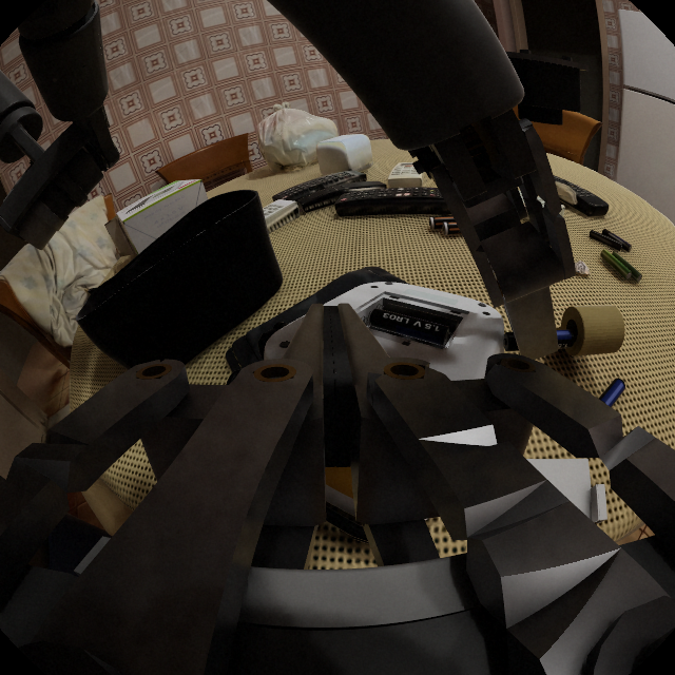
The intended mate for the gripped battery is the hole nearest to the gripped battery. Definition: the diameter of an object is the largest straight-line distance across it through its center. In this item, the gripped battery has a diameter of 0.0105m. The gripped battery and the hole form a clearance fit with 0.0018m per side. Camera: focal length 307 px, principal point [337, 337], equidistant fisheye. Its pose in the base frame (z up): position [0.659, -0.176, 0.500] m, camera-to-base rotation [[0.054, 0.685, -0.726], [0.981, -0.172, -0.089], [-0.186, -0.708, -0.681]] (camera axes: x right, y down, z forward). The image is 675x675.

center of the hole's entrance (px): [571, 331]
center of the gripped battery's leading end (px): [570, 338]
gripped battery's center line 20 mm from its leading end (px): [542, 340]
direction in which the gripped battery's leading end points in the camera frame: [0.98, -0.04, -0.21]
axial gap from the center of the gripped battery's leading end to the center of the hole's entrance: 2 mm
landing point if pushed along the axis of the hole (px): [573, 338]
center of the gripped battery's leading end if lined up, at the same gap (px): [568, 331]
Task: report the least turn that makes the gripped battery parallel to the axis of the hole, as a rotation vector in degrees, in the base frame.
[1, 0, 0]
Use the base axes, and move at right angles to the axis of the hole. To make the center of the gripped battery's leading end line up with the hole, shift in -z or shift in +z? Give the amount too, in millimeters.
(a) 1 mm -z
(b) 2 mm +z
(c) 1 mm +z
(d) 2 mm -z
b
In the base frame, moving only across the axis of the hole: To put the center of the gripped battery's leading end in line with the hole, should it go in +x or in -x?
-x
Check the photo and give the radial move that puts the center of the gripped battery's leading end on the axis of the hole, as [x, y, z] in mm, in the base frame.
[-4.0, 0.7, 2.0]
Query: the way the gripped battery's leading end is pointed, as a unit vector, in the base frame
[0.18, 0.98, -0.01]
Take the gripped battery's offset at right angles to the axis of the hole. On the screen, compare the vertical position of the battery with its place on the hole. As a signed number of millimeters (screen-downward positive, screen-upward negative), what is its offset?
+4 mm
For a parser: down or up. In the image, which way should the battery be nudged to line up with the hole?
up
